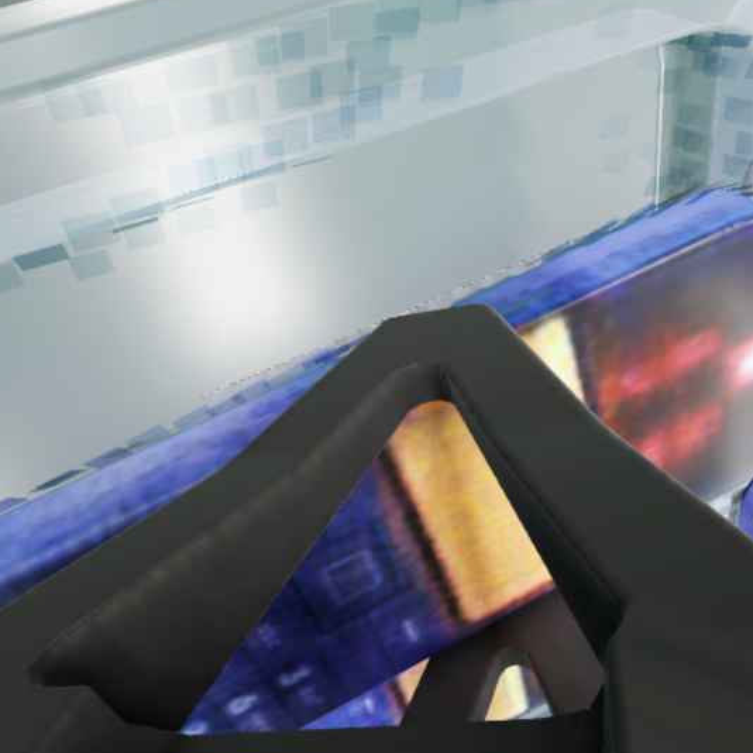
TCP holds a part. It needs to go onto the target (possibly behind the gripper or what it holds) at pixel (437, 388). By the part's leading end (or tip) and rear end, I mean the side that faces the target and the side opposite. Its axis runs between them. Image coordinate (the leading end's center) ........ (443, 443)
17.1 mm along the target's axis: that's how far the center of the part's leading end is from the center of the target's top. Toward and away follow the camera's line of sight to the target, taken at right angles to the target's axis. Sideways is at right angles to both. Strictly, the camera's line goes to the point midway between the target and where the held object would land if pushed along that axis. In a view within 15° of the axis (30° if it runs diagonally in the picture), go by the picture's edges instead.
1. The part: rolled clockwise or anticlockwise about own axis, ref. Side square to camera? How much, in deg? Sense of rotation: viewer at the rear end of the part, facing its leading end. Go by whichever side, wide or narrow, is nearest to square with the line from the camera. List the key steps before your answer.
Across its leading end, its midline runs from (103, 613) to (730, 300)
Square to the camera, that would run from (153, 655) to (722, 239)
So it's rolled about 13° clockwise
=> 13° clockwise

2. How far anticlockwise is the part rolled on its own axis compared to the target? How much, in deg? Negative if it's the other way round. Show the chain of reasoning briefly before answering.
Across its leading end, its midline runs from (103, 613) to (730, 300)
Matched to the target, that would run from (98, 607) to (730, 307)
So it's rolled about 2° anticlockwise
=> +2

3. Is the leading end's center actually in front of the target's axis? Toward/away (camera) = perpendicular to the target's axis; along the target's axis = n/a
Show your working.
Leading end at (443, 443), target at (437, 388)
Gap along the axis ≈ 17.1 mm
Pushed straight on, it lands at (403, 383)
Its miss has a component of 23.8 px toward the viewer
Scale that way ≈ 4.2 px/mm
Offset = 23.8 / 4.2 = 5.7 mm
=> yes

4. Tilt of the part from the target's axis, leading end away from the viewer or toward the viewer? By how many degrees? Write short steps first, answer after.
Leading end at (443, 443)
10 mm back along its center line: (470, 481)
If it were straight, that would be at (470, 485)
The difference has a component of 3.1 px toward the viewer
At about 4.34 px/mm, that's 3.1 / 4.34 = 0.7 mm
Its rear end leans asin(0.7 / 10) = 4° that way, so its leading end points away from the viewer
=> 4° away
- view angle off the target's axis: 44°
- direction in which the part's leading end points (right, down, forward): [-0.40, -0.50, 0.77]
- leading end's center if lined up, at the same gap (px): (479, 447)
